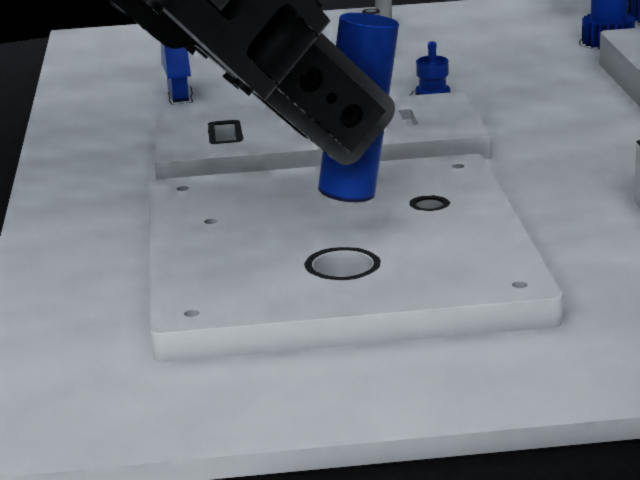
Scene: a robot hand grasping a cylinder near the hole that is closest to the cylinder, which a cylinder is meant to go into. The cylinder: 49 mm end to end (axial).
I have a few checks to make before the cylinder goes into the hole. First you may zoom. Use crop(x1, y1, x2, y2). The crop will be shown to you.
crop(150, 0, 520, 370)
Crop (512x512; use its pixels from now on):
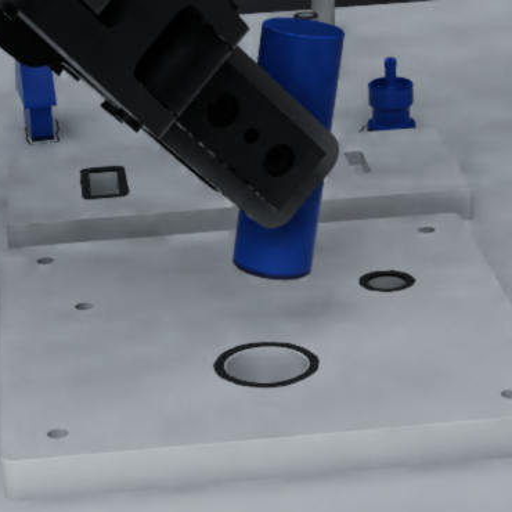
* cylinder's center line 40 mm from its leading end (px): (297, 72)
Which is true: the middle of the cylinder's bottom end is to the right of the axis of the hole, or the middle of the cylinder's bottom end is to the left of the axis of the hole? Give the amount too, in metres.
right, 0.002 m
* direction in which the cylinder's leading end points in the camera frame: [-0.12, 0.93, 0.35]
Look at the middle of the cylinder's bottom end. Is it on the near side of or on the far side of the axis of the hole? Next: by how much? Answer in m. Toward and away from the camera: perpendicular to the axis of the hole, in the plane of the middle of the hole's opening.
far side, 0.001 m
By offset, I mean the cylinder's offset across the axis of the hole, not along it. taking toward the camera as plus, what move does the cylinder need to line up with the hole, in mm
+1 mm
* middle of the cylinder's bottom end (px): (271, 267)
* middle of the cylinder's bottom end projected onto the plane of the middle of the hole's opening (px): (275, 361)
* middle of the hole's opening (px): (266, 364)
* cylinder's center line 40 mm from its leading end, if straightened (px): (263, 75)
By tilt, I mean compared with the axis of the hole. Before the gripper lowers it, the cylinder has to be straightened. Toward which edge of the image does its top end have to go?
Left
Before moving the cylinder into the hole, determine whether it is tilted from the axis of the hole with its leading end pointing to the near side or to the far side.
near side
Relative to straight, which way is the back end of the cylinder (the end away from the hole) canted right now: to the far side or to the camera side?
Far side
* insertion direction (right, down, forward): [0.05, 0.91, 0.41]
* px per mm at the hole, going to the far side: 2.1
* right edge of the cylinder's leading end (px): (311, 271)
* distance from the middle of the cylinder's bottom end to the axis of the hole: 0.002 m
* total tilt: 10 degrees
